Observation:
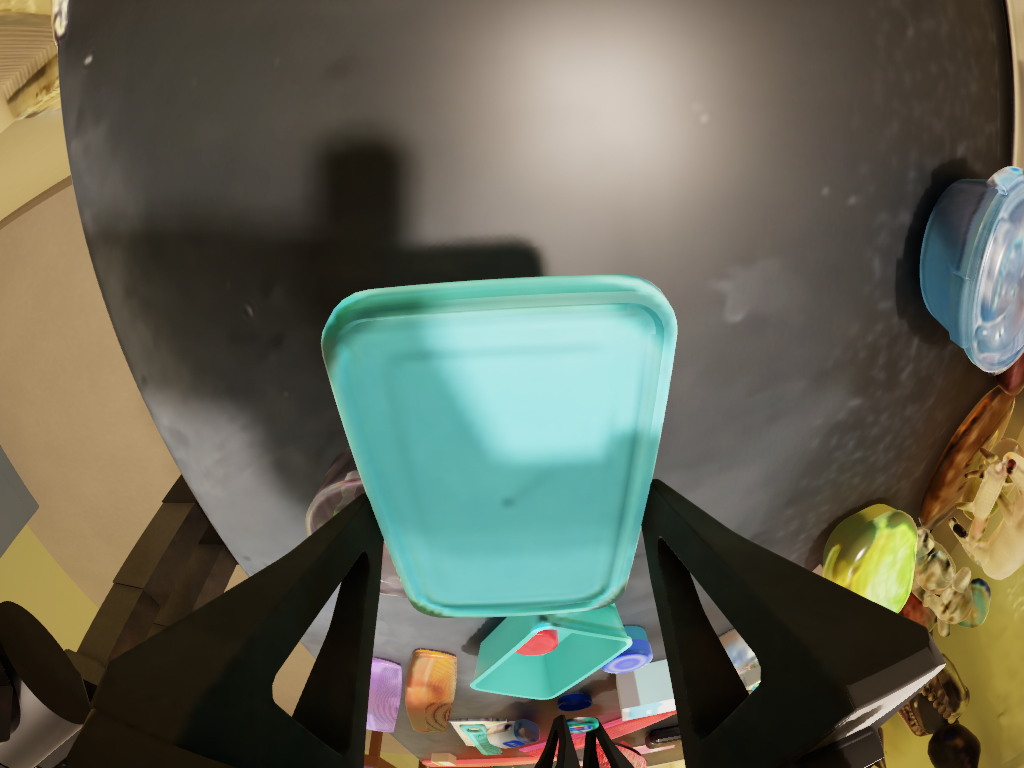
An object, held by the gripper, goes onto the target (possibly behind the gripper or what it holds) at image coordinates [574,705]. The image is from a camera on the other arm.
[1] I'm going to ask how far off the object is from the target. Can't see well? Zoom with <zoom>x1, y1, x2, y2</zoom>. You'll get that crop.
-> <zoom>530, 668, 630, 768</zoom>
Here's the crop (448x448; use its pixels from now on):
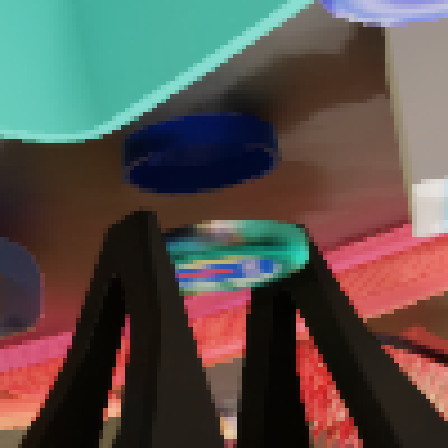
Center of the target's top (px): (200, 169)
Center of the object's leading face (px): (219, 245)
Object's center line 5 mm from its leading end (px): (221, 266)
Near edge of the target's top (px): (198, 144)
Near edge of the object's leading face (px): (217, 221)
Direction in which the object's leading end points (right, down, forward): [0.01, -0.50, 0.87]
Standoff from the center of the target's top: 20.2 mm
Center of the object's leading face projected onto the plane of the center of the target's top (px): (210, 163)
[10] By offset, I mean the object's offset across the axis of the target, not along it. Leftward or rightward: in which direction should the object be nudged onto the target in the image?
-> Leftward
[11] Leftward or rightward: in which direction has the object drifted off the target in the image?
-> Rightward
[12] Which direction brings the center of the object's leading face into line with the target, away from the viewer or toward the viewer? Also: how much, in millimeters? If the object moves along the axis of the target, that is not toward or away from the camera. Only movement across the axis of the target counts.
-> Can't tell exactly from this view: probably between 7.0 mm toward and 7.0 mm away. I'd look again from closer, or from another side.
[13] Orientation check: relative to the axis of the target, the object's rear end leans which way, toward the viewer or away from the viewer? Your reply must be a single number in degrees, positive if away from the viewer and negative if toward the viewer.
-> 0
